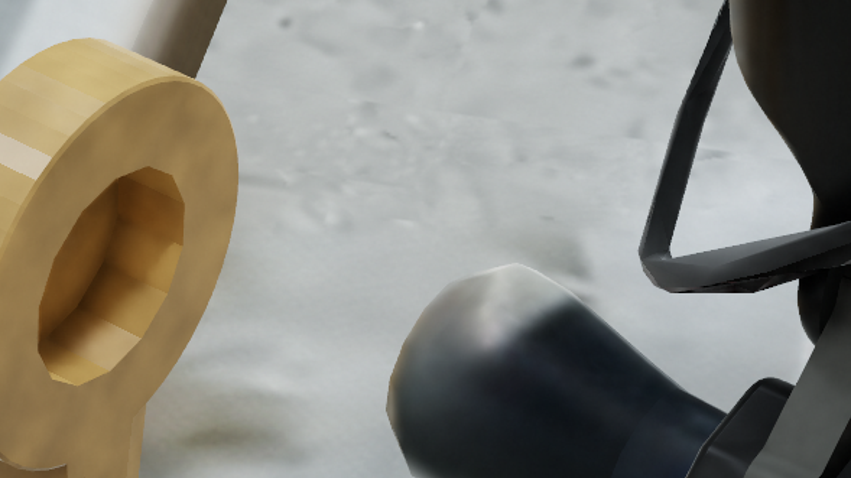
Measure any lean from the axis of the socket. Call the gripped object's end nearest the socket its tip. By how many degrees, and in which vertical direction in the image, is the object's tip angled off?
2° up
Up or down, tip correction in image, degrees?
Down 2°
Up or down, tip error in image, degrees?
Up 2°
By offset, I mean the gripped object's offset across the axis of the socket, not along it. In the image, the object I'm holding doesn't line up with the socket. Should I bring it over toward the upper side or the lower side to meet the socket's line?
lower
